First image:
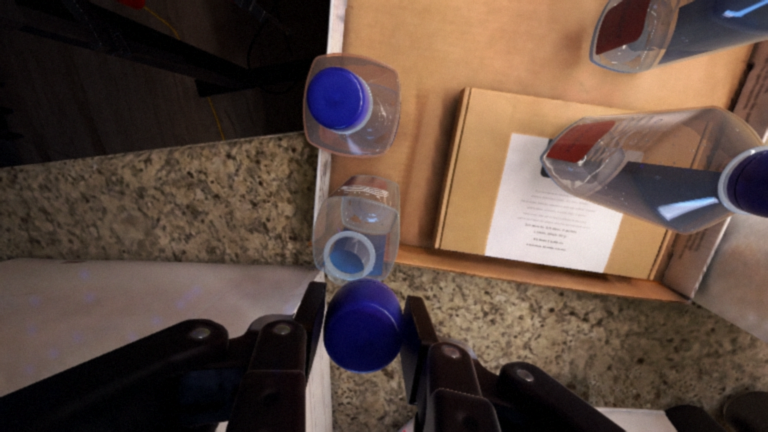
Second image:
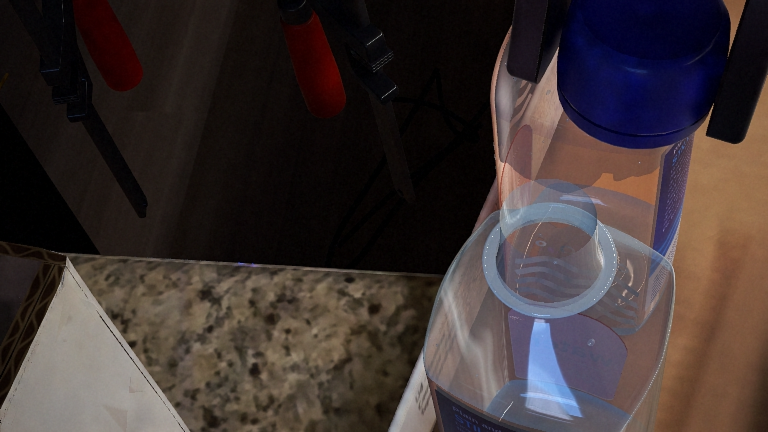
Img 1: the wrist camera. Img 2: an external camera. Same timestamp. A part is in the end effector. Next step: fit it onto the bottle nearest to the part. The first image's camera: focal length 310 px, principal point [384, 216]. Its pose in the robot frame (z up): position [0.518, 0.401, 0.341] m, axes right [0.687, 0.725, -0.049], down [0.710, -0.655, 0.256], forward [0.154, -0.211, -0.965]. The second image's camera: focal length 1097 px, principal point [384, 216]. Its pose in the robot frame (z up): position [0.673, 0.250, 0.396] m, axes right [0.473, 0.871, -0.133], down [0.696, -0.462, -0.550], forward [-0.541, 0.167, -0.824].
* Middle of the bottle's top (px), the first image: [344, 268]
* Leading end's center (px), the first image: [364, 310]
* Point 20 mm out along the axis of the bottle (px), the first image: [337, 284]
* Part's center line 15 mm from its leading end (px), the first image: [363, 329]
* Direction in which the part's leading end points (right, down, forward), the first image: [-0.03, -0.19, 0.98]
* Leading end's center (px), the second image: [633, 93]
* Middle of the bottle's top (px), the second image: [548, 217]
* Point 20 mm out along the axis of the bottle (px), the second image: [547, 167]
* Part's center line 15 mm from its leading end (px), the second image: [644, 38]
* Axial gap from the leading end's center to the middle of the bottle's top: 46.3 mm
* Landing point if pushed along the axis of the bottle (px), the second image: [622, 221]
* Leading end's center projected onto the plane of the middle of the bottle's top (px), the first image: [373, 266]
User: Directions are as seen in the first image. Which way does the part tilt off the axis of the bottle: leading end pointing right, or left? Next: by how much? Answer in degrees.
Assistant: 3° left
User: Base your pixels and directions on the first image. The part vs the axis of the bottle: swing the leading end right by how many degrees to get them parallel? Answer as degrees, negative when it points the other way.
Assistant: +3
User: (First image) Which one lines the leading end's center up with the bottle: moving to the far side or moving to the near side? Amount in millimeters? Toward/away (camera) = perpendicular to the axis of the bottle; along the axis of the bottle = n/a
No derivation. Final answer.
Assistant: 6.7 mm to the far side
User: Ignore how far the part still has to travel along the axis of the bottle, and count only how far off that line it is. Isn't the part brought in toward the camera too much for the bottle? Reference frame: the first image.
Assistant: Yes
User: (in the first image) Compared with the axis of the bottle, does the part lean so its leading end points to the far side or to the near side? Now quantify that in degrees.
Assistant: 5° to the far side
